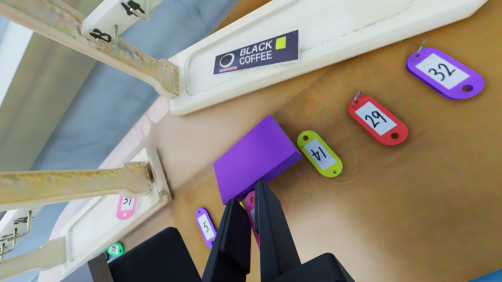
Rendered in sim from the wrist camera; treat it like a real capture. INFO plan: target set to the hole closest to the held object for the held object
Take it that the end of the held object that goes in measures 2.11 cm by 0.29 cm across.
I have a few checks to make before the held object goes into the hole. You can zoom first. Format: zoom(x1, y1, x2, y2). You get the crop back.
zoom(200, 150, 300, 250)
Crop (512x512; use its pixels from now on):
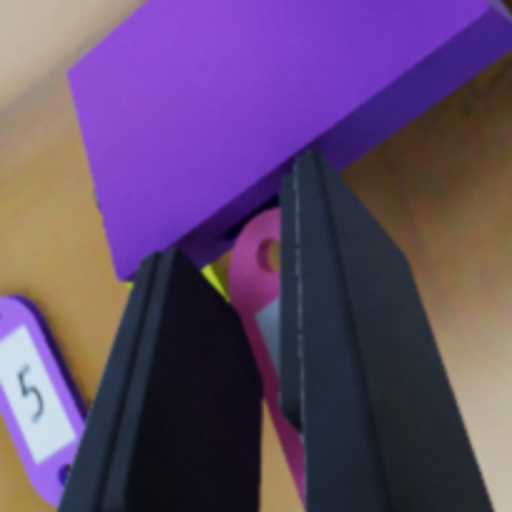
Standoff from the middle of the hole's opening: 2 mm
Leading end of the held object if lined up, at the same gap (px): (274,214)
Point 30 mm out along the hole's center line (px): (348,399)
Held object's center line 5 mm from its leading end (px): (272,246)
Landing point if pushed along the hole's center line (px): (256,208)
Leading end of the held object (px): (260,217)
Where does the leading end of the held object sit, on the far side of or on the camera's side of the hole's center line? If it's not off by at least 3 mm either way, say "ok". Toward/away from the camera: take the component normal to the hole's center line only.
ok
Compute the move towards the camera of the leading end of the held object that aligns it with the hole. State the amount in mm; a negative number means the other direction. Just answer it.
-1
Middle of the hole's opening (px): (270,205)
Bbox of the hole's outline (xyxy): [213, 166, 329, 241]
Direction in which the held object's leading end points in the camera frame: [-0.38, -0.71, 0.60]
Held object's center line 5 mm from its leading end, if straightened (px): (271,246)
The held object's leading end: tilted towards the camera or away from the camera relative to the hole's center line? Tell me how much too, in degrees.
Towards, 1 deg
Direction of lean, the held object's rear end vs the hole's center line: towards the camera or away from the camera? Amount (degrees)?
Away, 1 deg
